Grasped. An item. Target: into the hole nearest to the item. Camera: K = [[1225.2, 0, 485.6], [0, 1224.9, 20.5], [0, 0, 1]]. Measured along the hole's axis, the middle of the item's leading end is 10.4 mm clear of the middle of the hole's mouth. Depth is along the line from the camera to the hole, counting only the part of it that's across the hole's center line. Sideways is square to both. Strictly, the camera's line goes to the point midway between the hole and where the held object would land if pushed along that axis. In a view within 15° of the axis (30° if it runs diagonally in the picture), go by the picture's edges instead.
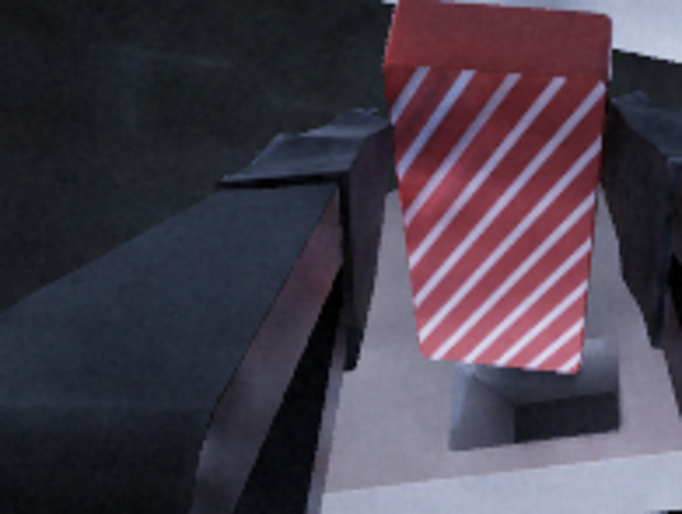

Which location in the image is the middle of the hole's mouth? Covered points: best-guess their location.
[533, 394]

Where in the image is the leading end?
[502, 337]

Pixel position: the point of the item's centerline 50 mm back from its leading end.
[500, 164]

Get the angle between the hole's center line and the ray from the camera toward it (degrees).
33°

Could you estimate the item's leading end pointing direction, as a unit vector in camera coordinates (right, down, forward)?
[0.02, 0.64, 0.77]

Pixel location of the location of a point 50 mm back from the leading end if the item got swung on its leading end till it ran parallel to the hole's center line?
[322, 198]

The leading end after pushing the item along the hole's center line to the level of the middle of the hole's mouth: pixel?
[532, 360]

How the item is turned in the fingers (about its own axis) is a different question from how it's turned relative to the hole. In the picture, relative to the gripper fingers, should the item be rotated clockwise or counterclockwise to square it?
It should be rotated counterclockwise.

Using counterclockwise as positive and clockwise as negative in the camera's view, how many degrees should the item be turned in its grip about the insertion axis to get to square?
+7°

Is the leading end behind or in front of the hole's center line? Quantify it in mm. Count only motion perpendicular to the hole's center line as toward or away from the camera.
Behind, 3.8 mm

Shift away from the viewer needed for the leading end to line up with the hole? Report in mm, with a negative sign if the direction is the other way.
-3.8

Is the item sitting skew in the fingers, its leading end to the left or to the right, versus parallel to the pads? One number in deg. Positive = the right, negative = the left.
1

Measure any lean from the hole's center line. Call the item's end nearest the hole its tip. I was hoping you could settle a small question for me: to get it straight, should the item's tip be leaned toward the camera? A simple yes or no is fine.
Yes

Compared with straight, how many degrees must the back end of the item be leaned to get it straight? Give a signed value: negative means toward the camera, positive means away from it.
+20°

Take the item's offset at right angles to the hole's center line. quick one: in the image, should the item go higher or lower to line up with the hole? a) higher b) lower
b

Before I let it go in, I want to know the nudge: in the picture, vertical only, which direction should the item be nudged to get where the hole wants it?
Down

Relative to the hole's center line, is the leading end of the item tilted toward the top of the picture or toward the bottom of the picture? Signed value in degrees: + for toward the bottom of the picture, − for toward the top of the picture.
19

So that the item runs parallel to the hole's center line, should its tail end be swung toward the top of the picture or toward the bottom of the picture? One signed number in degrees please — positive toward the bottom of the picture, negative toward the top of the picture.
19

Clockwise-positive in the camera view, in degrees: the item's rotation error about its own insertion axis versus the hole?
3°

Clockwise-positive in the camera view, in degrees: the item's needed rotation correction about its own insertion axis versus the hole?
-3°
